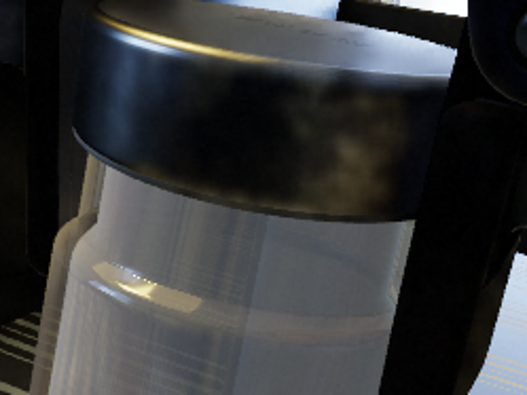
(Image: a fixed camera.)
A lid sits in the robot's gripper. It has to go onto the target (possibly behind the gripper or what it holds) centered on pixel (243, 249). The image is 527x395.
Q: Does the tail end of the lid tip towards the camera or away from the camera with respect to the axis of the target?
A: Towards
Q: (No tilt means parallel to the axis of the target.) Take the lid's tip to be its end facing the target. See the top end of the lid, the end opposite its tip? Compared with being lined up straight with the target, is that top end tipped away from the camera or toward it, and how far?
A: Toward the camera, 8 degrees.
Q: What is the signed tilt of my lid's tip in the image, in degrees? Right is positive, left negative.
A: 2°
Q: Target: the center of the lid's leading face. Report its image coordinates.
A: (268, 148)
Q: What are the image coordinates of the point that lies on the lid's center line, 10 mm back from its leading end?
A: (282, 63)
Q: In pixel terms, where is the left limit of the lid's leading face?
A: (79, 116)
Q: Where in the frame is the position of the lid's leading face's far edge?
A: (275, 108)
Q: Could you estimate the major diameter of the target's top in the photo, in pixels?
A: 366
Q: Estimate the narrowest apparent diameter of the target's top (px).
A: 99
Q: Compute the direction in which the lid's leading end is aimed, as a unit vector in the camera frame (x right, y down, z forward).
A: [-0.15, 0.95, 0.28]
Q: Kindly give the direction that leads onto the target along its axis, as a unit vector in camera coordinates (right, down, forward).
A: [-0.19, 0.97, 0.15]
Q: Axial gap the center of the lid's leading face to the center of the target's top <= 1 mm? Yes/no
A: No
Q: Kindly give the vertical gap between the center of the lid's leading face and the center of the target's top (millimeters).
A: 12
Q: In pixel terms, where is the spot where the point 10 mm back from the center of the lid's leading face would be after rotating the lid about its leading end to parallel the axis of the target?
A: (285, 62)
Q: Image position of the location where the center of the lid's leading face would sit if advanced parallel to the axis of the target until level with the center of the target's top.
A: (247, 250)
